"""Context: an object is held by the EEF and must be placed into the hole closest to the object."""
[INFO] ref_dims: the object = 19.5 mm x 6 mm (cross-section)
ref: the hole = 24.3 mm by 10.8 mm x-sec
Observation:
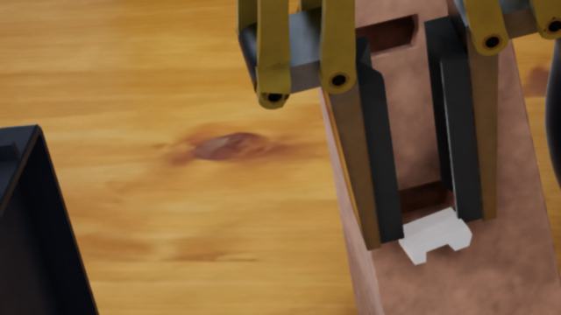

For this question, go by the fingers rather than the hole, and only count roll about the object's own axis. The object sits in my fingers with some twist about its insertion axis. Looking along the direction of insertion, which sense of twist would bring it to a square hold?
Clockwise
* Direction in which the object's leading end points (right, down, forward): [-0.16, -0.25, 0.96]
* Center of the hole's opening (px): (420, 201)

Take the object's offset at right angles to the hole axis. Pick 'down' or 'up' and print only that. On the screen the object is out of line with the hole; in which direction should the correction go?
up
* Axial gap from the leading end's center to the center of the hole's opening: 10.2 mm
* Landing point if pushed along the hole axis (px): (419, 219)
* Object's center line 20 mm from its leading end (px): (440, 244)
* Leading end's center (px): (426, 225)

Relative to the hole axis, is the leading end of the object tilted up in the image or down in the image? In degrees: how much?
Up, 5°

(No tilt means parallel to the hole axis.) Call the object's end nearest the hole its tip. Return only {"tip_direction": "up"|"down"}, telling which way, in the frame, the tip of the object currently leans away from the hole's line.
{"tip_direction": "up"}
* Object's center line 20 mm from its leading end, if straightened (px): (439, 238)

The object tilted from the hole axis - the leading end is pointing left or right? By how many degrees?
Left, 2°

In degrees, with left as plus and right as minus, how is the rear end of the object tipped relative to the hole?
-2°
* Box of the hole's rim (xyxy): [382, 177, 457, 224]

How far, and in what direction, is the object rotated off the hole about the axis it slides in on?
7 degrees counterclockwise

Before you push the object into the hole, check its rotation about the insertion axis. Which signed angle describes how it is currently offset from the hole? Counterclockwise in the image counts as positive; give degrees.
+7°
